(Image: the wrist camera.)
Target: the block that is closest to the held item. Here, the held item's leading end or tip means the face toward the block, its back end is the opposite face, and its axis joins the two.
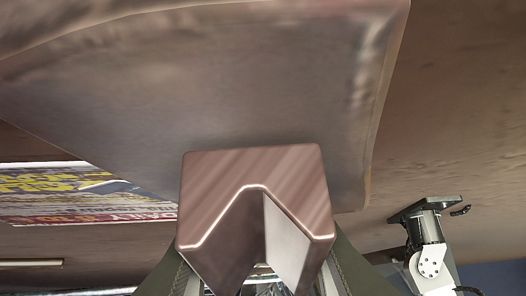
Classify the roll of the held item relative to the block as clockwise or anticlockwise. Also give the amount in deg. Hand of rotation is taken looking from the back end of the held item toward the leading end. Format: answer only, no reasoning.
Clockwise, 12°
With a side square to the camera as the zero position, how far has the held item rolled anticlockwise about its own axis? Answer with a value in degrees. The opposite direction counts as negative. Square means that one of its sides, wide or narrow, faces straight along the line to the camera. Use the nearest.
1
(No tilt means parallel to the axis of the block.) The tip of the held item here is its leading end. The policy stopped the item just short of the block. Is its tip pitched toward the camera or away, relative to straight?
Its tip is pitched away from the camera.
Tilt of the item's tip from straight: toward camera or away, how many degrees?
Away, 10°
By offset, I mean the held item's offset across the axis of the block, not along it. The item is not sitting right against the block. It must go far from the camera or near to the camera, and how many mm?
Far from the camera, by 8.8 mm.
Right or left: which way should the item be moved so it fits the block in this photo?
right
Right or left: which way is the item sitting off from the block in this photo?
left
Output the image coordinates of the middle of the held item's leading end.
(256, 200)
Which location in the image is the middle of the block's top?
(258, 181)
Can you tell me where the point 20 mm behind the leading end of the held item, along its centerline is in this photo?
(258, 239)
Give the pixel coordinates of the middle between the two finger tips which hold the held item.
(257, 214)
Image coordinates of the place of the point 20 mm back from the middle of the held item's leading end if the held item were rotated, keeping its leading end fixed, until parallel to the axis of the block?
(258, 241)
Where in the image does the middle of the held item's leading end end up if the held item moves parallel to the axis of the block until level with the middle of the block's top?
(255, 176)
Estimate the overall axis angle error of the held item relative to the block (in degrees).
10°
